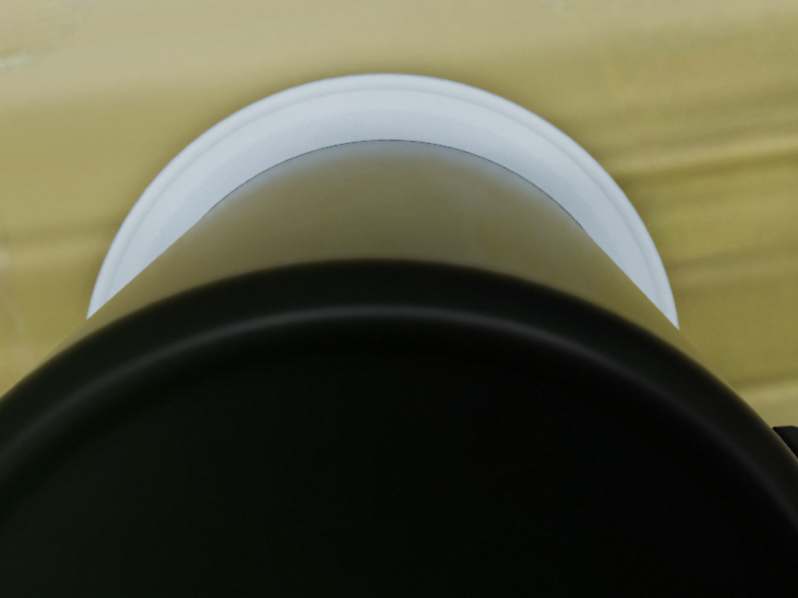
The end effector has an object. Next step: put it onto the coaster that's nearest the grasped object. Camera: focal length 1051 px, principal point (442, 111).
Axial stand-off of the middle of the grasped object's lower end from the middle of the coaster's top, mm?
Hard to tell from nearly end-on: probably 0 to 10 mm. A look from the side would help.
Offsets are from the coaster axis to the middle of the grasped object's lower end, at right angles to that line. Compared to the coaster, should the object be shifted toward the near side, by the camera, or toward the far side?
Toward the near side, 1.9 mm.
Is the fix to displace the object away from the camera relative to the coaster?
No
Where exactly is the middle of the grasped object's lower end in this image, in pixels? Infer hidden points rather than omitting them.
(388, 392)
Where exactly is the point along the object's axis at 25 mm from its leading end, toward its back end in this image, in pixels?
(385, 452)
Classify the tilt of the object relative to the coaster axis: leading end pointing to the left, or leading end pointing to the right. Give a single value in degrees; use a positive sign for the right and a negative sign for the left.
0
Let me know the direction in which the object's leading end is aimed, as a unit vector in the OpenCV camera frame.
[-0.04, -0.06, 1.00]
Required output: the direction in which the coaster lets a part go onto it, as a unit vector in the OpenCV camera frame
[-0.04, -0.01, 1.00]
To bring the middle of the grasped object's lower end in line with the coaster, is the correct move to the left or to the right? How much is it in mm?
0.7 mm left
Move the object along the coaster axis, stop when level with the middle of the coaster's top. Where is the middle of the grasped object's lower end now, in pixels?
(388, 386)
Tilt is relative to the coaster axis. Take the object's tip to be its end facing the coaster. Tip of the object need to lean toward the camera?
No
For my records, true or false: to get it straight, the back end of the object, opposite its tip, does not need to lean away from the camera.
True
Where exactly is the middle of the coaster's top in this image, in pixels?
(384, 374)
